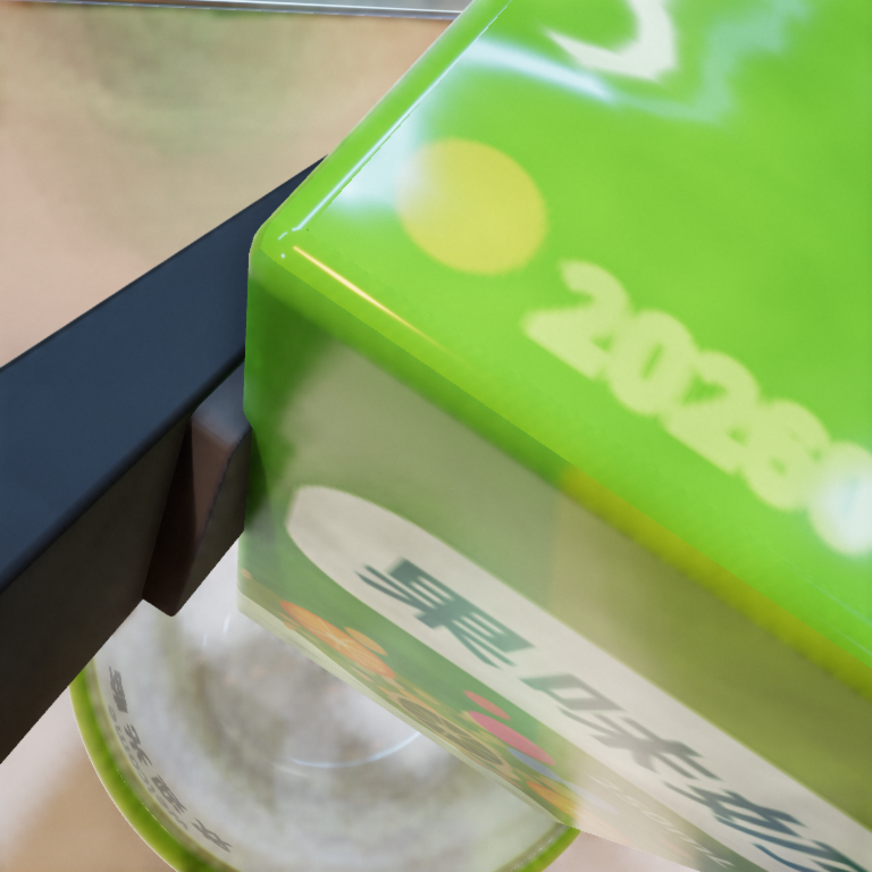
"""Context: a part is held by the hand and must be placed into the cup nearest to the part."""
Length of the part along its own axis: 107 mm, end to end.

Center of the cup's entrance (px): (386, 585)
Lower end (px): (454, 608)
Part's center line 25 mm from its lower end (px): (500, 588)
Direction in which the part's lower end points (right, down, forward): [-0.25, 0.33, 0.91]
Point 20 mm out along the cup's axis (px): (410, 550)
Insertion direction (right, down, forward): [-0.26, 0.46, 0.85]
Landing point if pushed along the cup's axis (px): (441, 621)
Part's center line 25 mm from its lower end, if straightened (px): (501, 564)
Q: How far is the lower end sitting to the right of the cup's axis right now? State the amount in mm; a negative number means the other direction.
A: 11
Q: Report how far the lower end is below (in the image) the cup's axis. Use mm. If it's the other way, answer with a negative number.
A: 6
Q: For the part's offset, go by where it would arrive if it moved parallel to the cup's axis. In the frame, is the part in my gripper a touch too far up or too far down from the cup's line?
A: down
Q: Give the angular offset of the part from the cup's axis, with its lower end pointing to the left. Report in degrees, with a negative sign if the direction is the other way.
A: -1
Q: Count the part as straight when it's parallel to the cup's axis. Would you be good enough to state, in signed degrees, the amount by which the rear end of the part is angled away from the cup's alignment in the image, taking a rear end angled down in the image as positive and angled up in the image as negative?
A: +8°
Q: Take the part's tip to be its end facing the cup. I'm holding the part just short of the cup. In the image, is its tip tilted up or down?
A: Up
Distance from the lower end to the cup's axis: 12 mm
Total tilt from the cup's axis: 8°
